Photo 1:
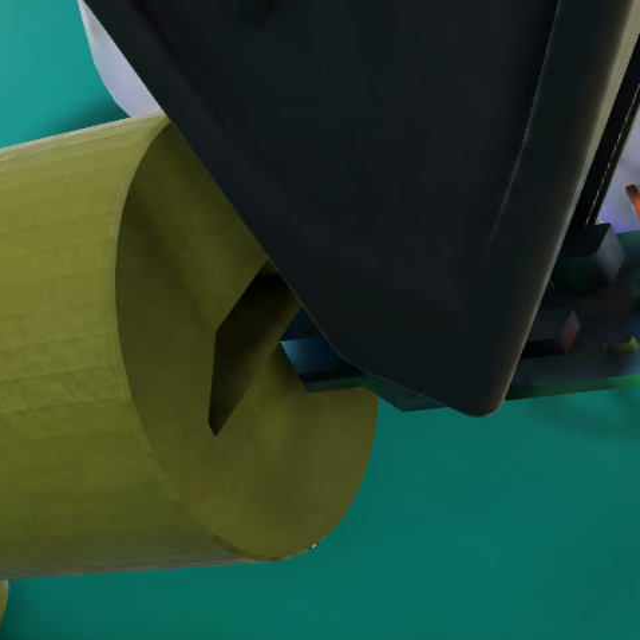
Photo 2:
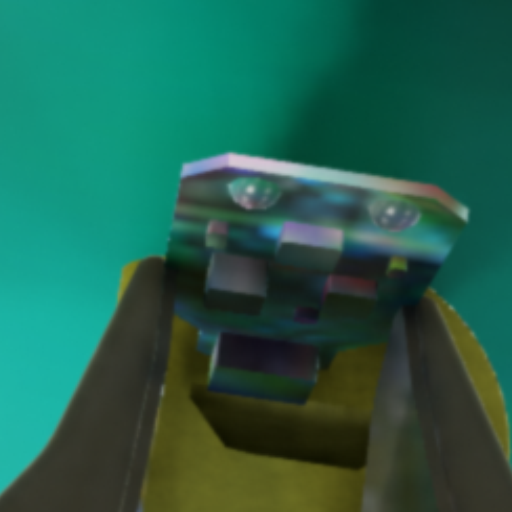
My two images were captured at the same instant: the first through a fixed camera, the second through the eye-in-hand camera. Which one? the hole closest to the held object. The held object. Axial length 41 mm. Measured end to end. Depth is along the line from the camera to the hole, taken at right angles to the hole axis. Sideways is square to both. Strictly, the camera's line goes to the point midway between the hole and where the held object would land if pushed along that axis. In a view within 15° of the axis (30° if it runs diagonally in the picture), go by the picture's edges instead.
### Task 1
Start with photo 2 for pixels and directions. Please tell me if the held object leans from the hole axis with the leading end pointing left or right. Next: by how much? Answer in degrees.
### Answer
Right, 1°
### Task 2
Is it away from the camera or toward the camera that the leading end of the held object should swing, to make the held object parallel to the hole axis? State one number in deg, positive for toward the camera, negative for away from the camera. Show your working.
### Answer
If it were straight, the held object would be seen about 19° from end-on
It's seen about 19° from end-on
Its tail end leans 19 - 19 = 0°
Answer: 0
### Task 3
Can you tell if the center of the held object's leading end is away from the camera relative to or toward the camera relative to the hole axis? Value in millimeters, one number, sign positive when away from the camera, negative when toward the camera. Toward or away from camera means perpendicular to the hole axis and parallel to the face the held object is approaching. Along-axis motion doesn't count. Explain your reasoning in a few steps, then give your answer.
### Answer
Photo 2: leading end at [258, 376], hole at [308, 431]
Photo 1: leading end at [308, 332], hole at [255, 326]
Let g be the gap along the axis, d the offset away from photo 2's camera, and s the offset to the right in photo 2
s ≈ -6.3 mm
In photo 2 it looks 2.0 mm out along the axis: 0.3 g + 0.95 d + 0.06 s = 2.0
In photo 1 it looks 4.2 mm out along the axis: 0.84 g + 0.1 d - 0.54 s = 4.2
Solving: g = 0.7 mm, d = 2.3 mm
Answer: 2.3
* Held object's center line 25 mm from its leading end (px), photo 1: [597, 291]
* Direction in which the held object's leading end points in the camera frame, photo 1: [-0.71, 0.17, 0.68]
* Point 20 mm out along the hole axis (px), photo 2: [347, 365]
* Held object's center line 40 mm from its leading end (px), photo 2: [328, 200]
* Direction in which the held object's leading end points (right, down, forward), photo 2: [-0.09, 0.31, 0.95]
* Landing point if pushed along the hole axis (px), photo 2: [257, 378]
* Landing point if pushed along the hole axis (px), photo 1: [301, 333]
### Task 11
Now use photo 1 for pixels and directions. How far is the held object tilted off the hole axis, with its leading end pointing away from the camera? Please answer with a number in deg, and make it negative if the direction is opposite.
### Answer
-1
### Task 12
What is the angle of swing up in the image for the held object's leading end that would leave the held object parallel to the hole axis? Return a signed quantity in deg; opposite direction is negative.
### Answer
0
